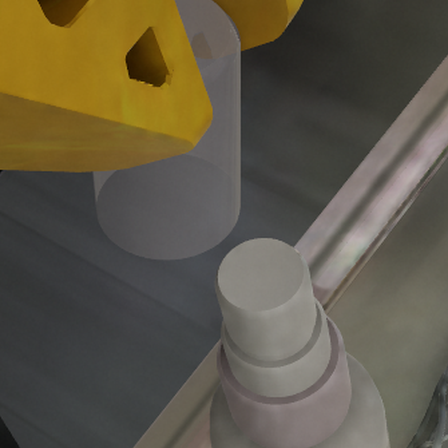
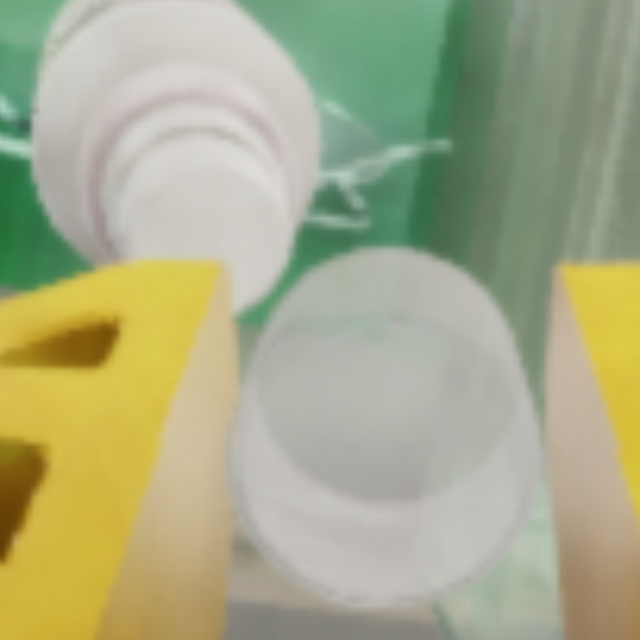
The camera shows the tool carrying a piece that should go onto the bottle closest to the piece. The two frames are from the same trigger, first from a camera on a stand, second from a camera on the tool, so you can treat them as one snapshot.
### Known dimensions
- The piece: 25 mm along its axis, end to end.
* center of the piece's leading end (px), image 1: (168, 204)
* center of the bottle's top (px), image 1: (260, 273)
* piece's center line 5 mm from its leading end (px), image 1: (166, 174)
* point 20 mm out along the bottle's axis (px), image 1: (241, 181)
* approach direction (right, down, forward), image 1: [0.17, 0.51, 0.84]
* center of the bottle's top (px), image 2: (208, 240)
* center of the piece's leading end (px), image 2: (387, 376)
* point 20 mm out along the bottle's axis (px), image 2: (225, 299)
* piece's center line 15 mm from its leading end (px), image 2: (385, 425)
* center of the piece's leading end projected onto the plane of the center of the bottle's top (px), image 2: (335, 288)
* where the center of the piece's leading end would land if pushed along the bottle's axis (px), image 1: (203, 322)

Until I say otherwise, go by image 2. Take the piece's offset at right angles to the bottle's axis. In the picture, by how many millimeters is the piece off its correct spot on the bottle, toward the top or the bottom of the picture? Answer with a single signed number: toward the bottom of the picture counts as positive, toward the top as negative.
+3.9 mm

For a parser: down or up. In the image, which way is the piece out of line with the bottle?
down

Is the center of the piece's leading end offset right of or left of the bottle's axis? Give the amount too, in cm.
0.96 cm right

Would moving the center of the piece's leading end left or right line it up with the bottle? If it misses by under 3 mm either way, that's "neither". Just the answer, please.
left

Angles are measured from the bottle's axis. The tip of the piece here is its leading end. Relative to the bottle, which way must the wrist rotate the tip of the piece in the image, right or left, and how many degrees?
Left, 8.9 degrees

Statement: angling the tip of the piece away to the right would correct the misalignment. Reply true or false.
false

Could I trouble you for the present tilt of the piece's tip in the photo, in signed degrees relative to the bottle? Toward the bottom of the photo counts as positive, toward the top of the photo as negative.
+4.8°

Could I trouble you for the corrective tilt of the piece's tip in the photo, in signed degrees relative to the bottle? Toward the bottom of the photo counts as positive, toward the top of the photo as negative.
-4.8°

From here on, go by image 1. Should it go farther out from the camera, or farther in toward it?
Farther out from the camera, 5.2 mm.

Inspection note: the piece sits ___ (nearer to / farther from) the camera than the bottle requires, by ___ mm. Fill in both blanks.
Nearer to, 5.2 mm
